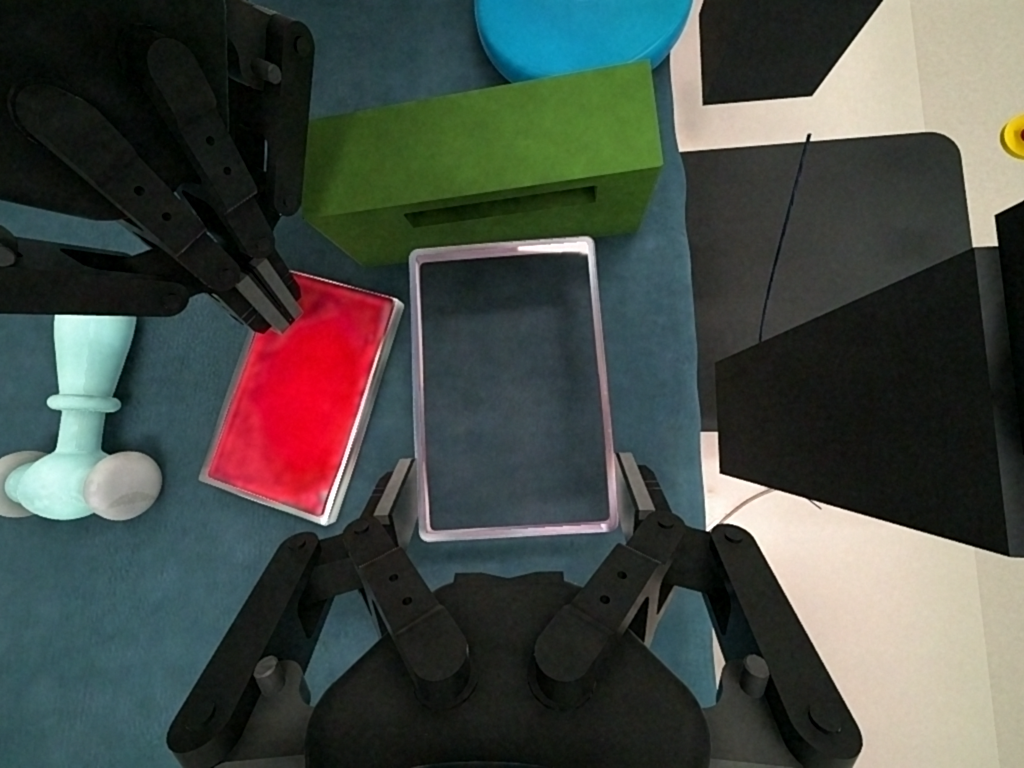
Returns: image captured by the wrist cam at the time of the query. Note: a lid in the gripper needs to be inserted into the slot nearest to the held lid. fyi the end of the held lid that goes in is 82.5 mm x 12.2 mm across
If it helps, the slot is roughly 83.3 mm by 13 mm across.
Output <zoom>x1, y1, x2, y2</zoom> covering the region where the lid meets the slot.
<zoom>340, 40, 820, 520</zoom>
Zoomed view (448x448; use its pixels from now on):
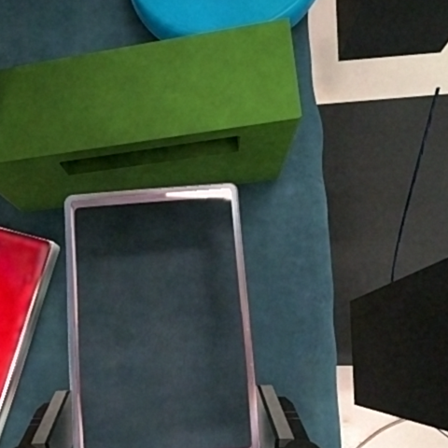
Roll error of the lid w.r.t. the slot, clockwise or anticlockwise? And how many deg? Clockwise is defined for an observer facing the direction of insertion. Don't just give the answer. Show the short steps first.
Across its leading end, its midline runs from [69, 199] to [233, 186]
Matched to the slot, that would run from [71, 202] to [233, 183]
So it's rolled about 4° clockwise
=> clockwise, 4 deg
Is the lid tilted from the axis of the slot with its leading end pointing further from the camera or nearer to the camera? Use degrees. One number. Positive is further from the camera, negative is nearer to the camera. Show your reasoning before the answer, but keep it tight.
If it were straight, the lid would be seen about 65° from end-on
It's seen about 65° from end-on
Its tail end leans 65 - 65 = 0°
=> 0
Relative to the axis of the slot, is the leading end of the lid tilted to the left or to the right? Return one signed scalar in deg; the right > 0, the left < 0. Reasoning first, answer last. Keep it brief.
Leading end at [150, 193]
50 mm back along its center line: [156, 294]
If it were straight, that would be at [158, 294]
The difference has a component of 1.8 px to the left
At about 2.12 px/mm, that's 1.8 / 2.12 = 0.8 mm
Its tail end leans asin(0.8 / 50) = 1° that way, so its leading end points to the right
=> 1
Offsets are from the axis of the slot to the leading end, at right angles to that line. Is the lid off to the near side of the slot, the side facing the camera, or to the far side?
far
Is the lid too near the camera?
No
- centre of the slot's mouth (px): [149, 156]
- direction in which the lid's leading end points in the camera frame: [-0.06, -0.99, 0.11]
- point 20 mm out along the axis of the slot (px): [152, 197]
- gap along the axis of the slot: 13.2 mm
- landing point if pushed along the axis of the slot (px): [148, 167]
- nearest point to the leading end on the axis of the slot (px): [151, 183]
